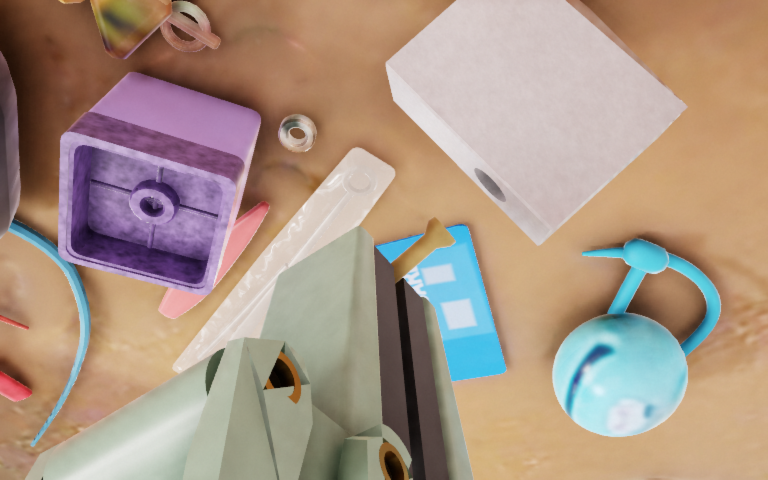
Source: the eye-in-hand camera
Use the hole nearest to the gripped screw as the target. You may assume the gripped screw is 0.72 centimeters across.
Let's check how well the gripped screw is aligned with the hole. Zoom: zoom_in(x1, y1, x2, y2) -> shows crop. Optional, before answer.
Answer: zoom_in(390, 80, 590, 280)
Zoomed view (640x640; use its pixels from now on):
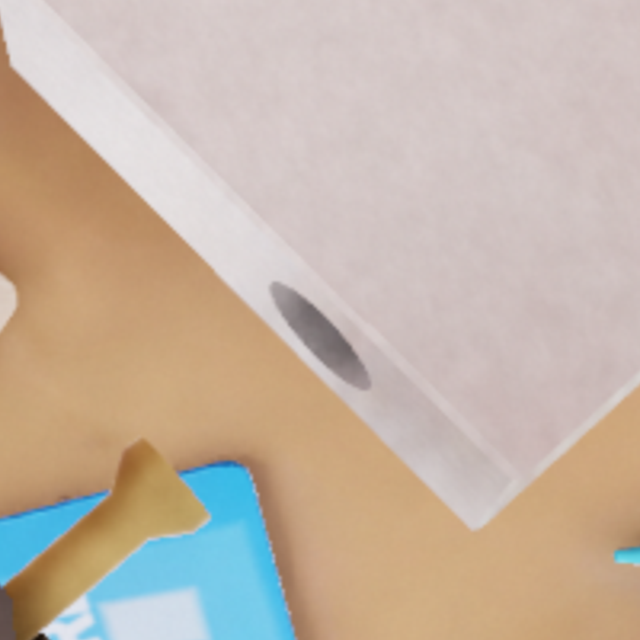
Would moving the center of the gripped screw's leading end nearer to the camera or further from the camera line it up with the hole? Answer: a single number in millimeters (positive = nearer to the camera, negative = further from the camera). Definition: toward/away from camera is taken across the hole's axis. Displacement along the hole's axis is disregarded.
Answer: -4
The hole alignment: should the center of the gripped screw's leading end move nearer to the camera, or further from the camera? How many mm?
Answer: 4 mm further
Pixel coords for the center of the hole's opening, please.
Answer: (319, 336)
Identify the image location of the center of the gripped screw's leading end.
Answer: (175, 477)
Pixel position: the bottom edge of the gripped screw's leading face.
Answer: (211, 518)
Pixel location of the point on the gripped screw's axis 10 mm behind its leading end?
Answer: (60, 576)
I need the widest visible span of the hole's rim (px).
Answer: 144
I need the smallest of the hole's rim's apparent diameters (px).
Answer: 35
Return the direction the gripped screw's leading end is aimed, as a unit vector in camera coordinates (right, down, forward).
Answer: [0.76, -0.65, -0.02]
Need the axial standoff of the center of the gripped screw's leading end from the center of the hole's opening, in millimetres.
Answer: 14
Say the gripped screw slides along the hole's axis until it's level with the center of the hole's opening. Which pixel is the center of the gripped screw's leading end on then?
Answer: (334, 333)
